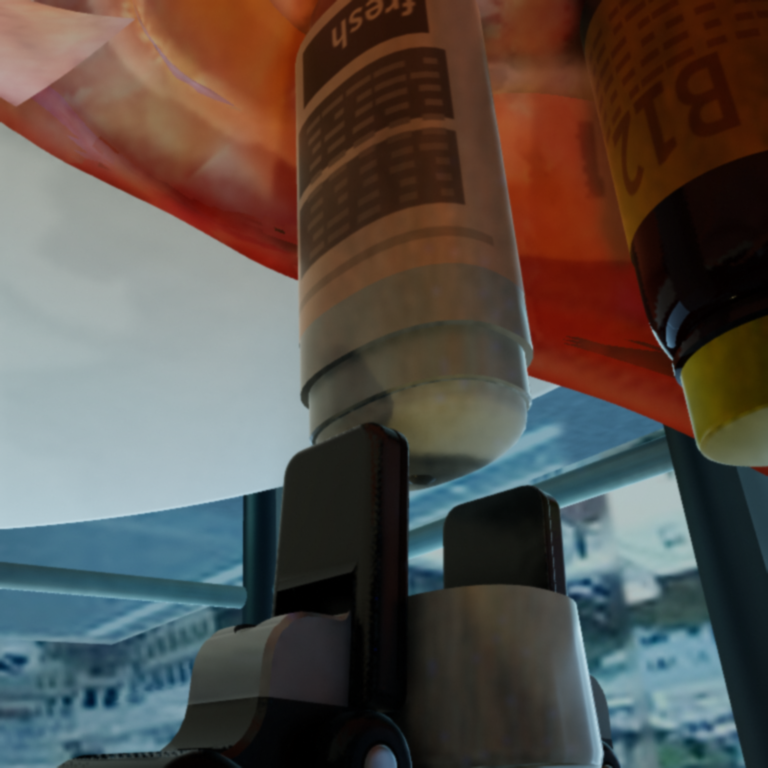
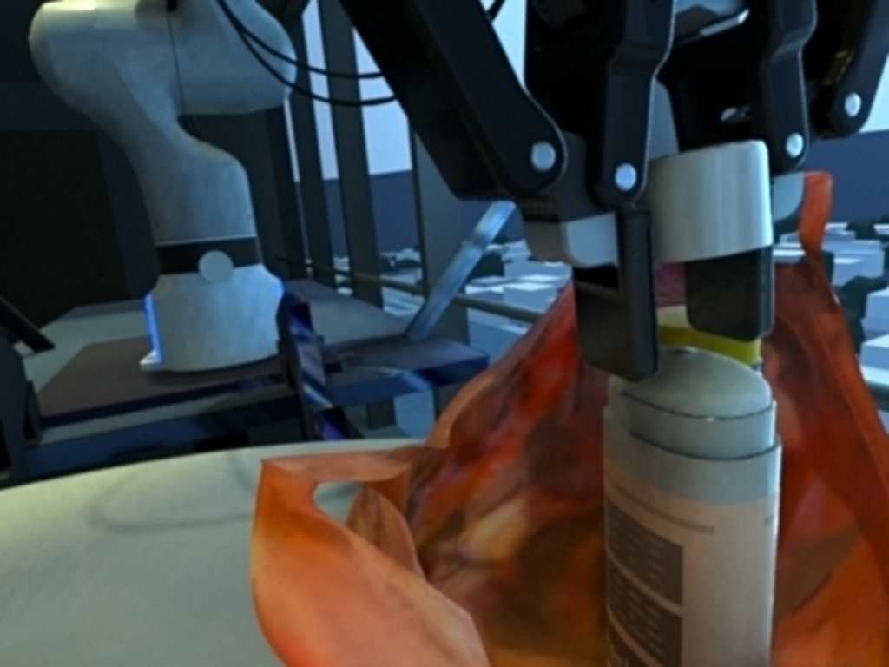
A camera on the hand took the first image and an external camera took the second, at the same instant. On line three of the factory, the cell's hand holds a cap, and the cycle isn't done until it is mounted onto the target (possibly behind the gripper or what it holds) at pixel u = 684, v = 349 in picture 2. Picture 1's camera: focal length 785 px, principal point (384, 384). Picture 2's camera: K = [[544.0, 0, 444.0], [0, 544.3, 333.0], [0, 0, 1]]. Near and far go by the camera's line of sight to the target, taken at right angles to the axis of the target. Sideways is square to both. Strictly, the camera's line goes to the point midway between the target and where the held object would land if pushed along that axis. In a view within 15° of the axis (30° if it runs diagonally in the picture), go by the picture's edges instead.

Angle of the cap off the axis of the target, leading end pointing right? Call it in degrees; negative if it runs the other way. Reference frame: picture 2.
5
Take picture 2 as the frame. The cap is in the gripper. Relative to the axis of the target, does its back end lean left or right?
Left
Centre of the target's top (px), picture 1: (422, 482)
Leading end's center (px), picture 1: (431, 627)
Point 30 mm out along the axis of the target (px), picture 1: (439, 674)
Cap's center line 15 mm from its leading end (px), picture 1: (441, 737)
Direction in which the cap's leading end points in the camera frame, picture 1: [-0.06, -0.86, 0.51]
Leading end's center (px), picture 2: (669, 252)
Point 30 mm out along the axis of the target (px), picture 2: (686, 224)
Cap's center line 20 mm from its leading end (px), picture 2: (660, 165)
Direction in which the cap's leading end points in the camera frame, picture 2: [0.17, 0.97, 0.18]
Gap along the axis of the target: 23.8 mm
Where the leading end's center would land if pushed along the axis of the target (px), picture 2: (668, 350)
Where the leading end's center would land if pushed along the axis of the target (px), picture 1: (417, 475)
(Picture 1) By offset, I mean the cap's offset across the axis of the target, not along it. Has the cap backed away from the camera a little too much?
No
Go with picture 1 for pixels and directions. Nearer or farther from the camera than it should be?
nearer
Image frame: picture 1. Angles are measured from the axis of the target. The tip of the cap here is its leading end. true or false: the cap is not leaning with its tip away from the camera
false
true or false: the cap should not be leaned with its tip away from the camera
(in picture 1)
true
